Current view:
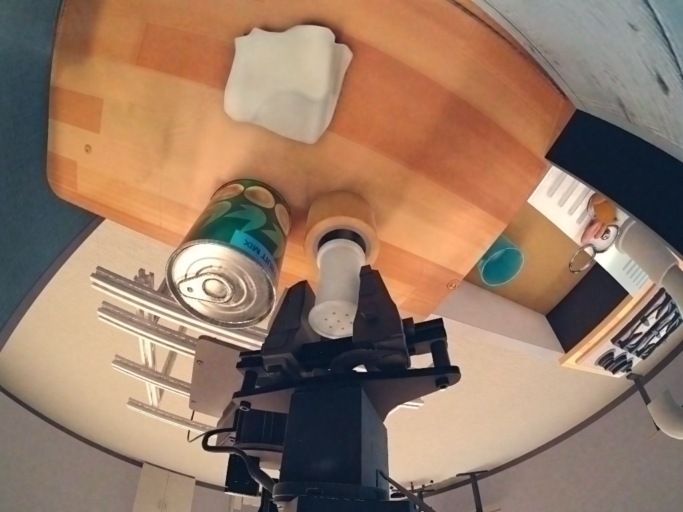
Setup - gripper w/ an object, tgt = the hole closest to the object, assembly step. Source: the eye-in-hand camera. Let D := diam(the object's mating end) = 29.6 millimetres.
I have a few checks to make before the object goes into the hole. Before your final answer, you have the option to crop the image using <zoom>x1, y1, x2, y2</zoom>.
<zoom>270, 210, 430, 370</zoom>
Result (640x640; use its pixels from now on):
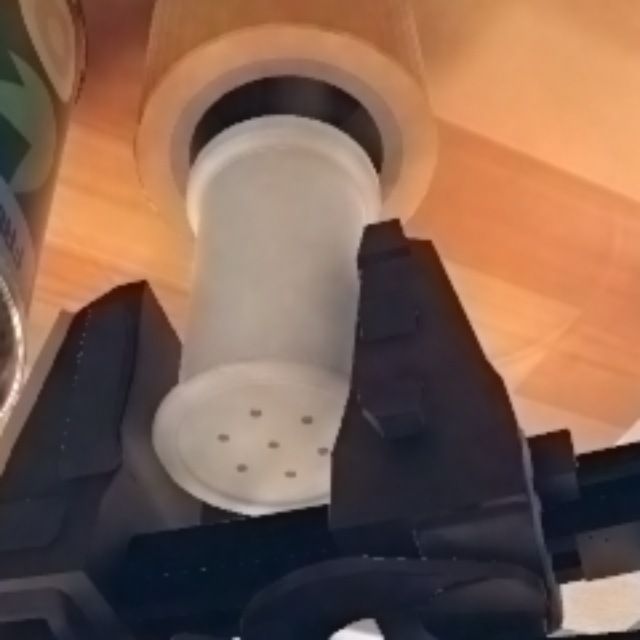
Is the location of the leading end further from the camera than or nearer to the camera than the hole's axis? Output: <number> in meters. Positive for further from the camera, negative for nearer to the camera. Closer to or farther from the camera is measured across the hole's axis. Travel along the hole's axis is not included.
0.002
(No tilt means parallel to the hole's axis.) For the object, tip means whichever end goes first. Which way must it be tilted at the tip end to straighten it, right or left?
left
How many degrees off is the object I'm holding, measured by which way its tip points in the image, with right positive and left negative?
2°
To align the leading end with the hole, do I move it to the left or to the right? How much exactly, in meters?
right, 0.001 m
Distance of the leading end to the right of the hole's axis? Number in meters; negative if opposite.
-0.001
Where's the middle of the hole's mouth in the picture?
(286, 157)
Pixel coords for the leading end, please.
(283, 190)
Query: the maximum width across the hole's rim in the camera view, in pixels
194 px
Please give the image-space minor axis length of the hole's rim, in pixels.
156 px
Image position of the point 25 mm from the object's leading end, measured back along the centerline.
(279, 303)
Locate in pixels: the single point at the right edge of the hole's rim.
(383, 155)
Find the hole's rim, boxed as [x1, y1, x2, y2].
[189, 75, 383, 232]
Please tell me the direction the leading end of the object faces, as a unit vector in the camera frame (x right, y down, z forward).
[0.02, -0.62, 0.79]
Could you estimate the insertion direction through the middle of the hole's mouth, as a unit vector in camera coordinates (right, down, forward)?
[-0.02, -0.61, 0.80]
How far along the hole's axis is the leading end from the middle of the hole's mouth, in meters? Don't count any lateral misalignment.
0.005 m
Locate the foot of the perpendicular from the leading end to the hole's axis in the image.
(287, 178)
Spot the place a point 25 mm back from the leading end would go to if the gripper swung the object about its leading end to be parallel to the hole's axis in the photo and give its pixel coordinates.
(286, 301)
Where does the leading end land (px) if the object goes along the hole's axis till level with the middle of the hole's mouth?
(283, 169)
